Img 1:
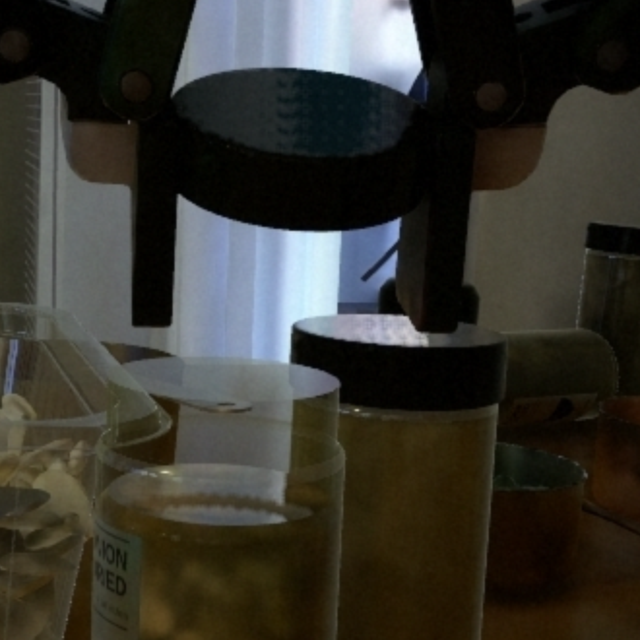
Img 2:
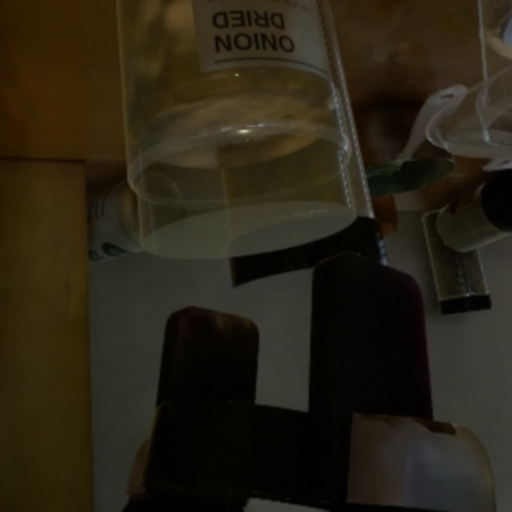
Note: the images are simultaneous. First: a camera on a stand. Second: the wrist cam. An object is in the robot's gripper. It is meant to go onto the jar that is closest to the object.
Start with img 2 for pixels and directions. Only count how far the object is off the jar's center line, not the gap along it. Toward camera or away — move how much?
14.3 mm toward the camera.
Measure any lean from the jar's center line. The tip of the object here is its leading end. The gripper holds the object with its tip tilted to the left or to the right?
The tip is tilted to the right.
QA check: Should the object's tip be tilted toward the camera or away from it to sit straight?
The tip should be tilted 13° toward the camera.
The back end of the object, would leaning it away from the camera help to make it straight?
Yes
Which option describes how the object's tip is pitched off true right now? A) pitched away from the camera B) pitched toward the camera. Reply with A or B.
A
